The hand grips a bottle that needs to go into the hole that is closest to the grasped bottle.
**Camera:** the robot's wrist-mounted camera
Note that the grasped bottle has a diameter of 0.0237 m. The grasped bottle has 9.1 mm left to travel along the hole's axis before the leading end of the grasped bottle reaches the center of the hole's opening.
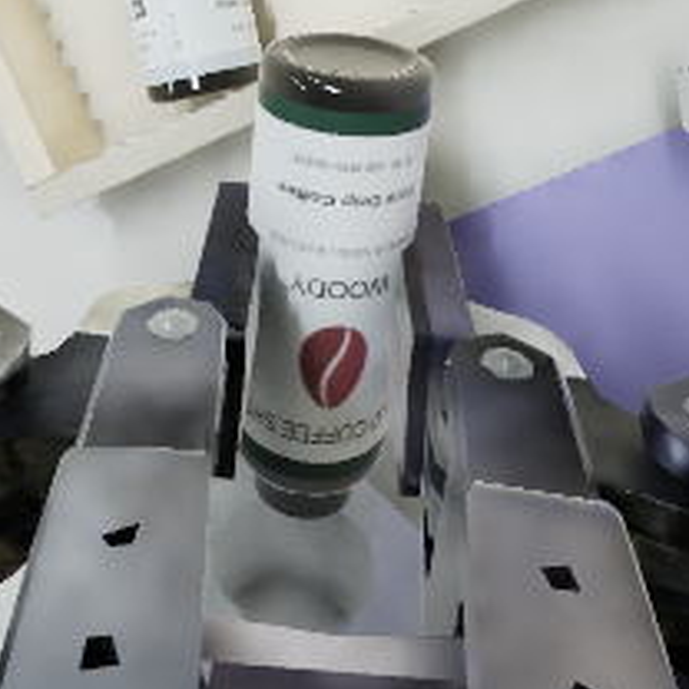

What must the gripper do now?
Tilt the bottle's rear end 2° farther from the camera, pivoting on its leading end. Move the bottle 6.4 mm closer to the camera. Then guide it straight in.
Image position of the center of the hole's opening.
x=293, y=557
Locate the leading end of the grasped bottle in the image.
x=303, y=477
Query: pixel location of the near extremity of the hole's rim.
x=285, y=632
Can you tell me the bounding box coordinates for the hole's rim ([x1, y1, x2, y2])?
[212, 494, 374, 633]
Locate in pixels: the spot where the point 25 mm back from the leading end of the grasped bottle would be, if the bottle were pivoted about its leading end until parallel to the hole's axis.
x=318, y=338
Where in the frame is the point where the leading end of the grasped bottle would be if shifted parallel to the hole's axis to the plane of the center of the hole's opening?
x=297, y=524
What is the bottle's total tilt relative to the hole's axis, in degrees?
2
